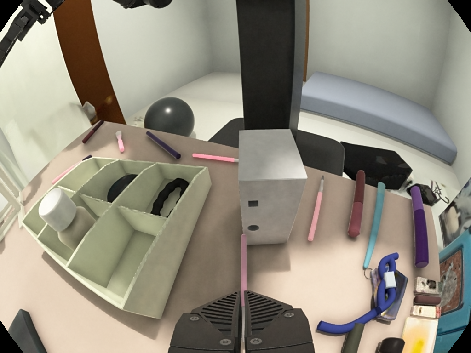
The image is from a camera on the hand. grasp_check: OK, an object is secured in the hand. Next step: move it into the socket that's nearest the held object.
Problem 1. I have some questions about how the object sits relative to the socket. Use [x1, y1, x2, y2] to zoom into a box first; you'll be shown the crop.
[180, 180, 280, 280]
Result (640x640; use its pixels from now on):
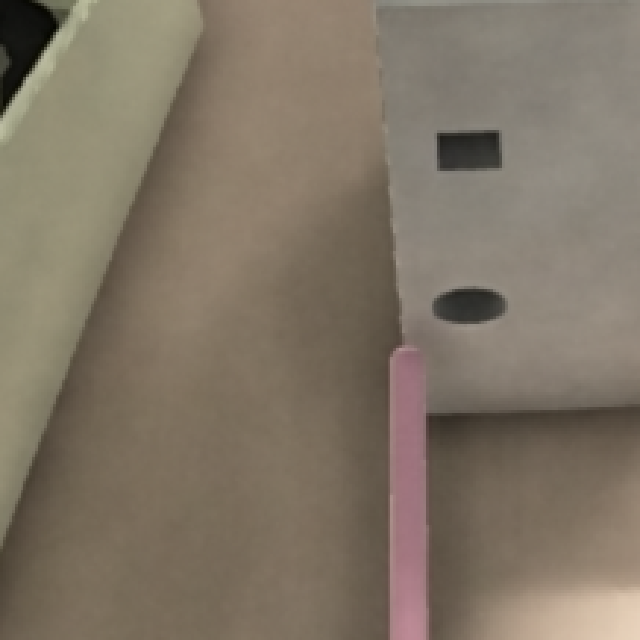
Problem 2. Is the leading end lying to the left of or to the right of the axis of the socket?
Left
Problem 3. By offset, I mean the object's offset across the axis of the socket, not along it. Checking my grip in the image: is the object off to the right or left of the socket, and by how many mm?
Left, 8.4 mm
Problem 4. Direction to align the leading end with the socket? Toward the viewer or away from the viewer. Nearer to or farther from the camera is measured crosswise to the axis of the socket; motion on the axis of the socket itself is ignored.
Toward
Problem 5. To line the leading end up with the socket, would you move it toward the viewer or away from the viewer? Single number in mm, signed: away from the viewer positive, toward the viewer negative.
-8.1
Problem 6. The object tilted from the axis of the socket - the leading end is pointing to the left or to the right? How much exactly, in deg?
Left, 0.5 deg
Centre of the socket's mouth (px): [469, 306]
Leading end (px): [407, 351]
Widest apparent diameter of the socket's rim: 76 px
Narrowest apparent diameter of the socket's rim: 37 px
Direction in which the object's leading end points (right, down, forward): [0.02, -0.72, 0.70]
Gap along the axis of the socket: 2.4 mm
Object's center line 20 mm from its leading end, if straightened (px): [407, 486]
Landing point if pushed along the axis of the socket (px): [407, 336]
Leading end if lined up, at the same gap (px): [470, 322]
